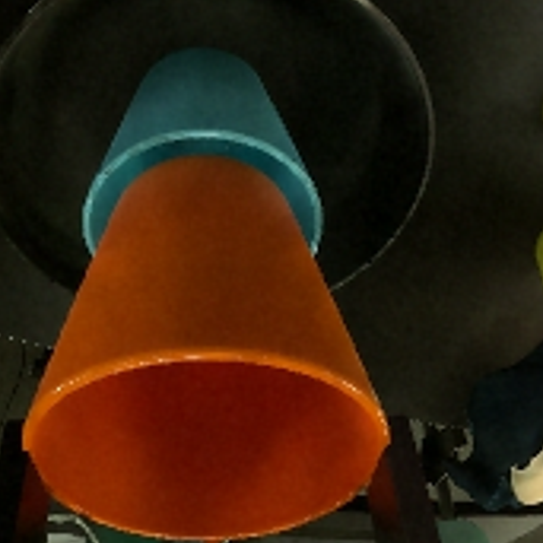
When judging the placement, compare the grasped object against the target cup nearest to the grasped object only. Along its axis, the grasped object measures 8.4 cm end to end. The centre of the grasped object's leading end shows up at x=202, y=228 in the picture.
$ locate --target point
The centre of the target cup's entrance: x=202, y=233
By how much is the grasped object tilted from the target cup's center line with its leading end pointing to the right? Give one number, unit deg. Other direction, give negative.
0
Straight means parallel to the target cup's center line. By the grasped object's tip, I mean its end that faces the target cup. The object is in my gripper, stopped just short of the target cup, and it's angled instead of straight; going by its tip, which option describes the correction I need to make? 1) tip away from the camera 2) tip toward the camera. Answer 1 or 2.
2
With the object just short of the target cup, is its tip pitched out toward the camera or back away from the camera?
Back away from the camera
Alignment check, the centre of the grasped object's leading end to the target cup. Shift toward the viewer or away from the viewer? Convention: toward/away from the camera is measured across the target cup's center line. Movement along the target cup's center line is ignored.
Away
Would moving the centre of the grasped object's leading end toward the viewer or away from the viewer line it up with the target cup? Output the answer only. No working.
Away
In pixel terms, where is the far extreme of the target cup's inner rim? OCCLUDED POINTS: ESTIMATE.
x=203, y=307
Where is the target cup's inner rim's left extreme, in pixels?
x=90, y=234
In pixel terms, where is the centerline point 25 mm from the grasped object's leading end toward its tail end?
x=203, y=283
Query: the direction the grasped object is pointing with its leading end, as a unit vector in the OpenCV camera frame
[-0.04, -0.64, 0.77]
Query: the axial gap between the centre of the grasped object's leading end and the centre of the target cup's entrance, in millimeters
6.1
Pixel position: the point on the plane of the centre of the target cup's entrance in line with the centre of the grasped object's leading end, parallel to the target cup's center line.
x=202, y=215
